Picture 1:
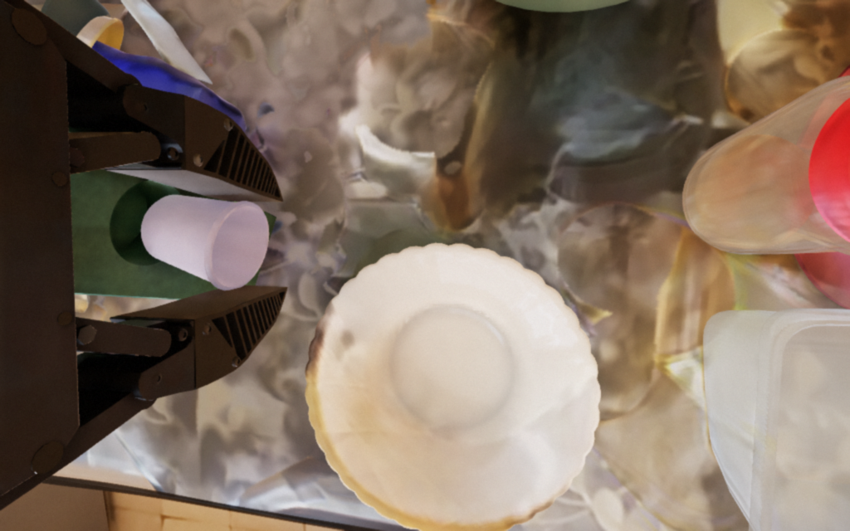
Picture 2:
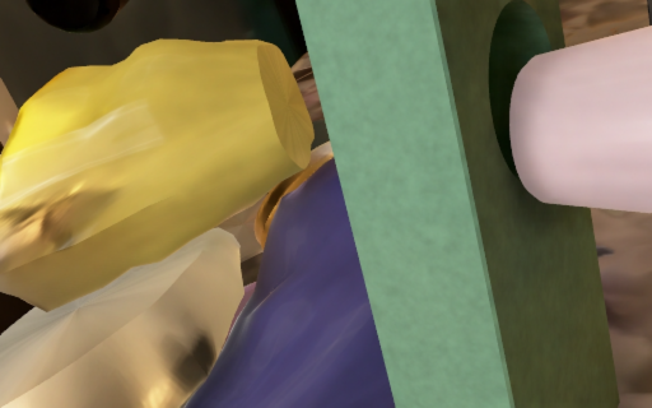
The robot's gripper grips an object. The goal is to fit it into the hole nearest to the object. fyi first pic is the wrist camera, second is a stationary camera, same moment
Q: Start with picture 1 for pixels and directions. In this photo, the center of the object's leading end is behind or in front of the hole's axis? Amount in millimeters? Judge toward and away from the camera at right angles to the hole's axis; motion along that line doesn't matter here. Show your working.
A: Picture 1: leading end at (168, 226), hole at (152, 223)
Picture 2: leading end at (536, 129), hole at (527, 93)
Let g be the gap along the axis, d the offset away from picture 1's camera, and s the offset downward in picture 1
s ≈ -0.4 mm
In picture 1 it looks 5.8 mm out along the axis: 0.72 g + 0.7 d = 5.8
In picture 2 it looks 7.7 mm across the axis (down is positive): 0.97 d + 0.24 s = 7.7
Solving: g = 0.2 mm, d = 8.0 mm
=> 8.0 mm behind
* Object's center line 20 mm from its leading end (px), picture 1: (207, 237)
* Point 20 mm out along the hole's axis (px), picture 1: (193, 234)
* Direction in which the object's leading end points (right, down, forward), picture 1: [-0.96, -0.25, 0.14]
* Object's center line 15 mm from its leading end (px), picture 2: (610, 124)
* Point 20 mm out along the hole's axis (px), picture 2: (628, 81)
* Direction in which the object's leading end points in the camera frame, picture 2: [-0.81, 0.02, 0.59]
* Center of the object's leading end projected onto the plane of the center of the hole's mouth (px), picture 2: (534, 130)
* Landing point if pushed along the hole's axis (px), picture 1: (167, 226)
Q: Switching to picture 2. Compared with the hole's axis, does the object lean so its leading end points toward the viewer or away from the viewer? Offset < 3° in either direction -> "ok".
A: ok
